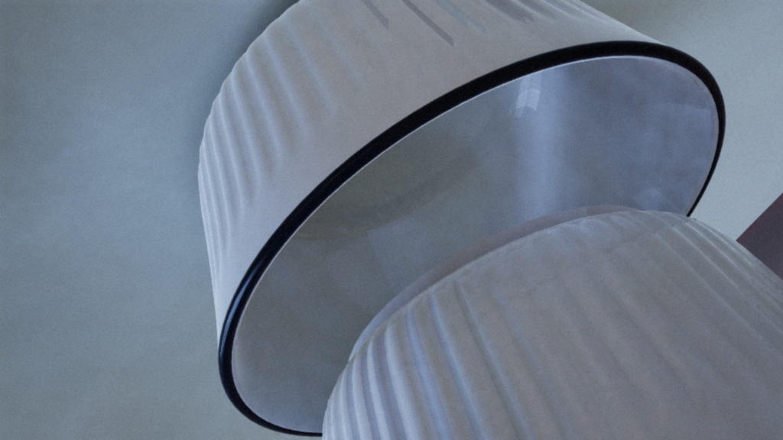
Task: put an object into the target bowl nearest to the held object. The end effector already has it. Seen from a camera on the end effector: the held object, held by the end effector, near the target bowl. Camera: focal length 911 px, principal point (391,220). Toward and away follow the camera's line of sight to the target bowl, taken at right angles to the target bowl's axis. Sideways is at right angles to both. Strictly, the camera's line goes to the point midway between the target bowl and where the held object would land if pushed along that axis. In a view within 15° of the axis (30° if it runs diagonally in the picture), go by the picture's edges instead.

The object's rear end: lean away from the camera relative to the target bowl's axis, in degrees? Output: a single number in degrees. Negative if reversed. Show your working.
If it were straight, the object would be seen about 67° from end-on
It's seen about 67° from end-on
Its rear end leans 67 - 67 = 0°
Final answer: 0

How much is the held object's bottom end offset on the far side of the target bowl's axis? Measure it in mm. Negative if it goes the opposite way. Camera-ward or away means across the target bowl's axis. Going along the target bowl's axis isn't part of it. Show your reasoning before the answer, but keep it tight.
Leading end at (507,315), target bowl at (489,273)
Gap along the axis ≈ 5.2 mm
Pushed straight in, it lands at (494,296)
Its miss has a component of 21.9 px farther from the camera
Scale that way ≈ 2.11 px/mm
Offset = 21.9 / 2.11 = 10.4 mm
Final answer: 10.4
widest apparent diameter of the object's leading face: 350 px
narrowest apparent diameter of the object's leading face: 138 px
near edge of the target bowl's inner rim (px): (401,141)
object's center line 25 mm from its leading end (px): (563,421)
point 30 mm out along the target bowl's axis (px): (571,395)
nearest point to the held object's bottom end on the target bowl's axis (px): (502,293)
